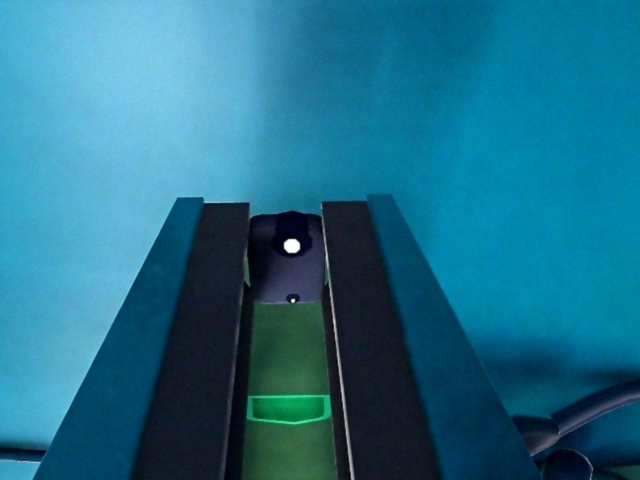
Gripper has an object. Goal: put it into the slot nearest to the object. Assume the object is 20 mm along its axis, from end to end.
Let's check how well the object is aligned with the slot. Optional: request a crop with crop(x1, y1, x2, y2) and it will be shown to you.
crop(170, 130, 520, 480)
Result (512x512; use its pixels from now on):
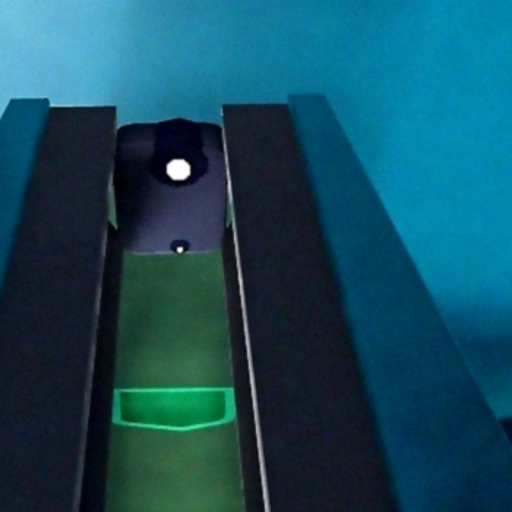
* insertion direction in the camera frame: [-0.03, 0.83, 0.56]
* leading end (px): [172, 245]

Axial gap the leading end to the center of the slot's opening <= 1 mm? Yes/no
no
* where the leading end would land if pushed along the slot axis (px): [170, 411]
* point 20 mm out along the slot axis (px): [173, 301]
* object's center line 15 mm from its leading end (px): [170, 158]
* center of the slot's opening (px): [172, 409]

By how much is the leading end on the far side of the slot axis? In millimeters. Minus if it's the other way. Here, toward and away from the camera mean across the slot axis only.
-0.4

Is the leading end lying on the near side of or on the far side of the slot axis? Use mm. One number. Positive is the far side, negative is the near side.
-0.4
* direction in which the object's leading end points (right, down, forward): [-0.02, 0.71, 0.70]

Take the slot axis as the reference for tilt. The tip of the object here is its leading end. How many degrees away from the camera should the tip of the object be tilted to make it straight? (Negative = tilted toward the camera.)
-10°
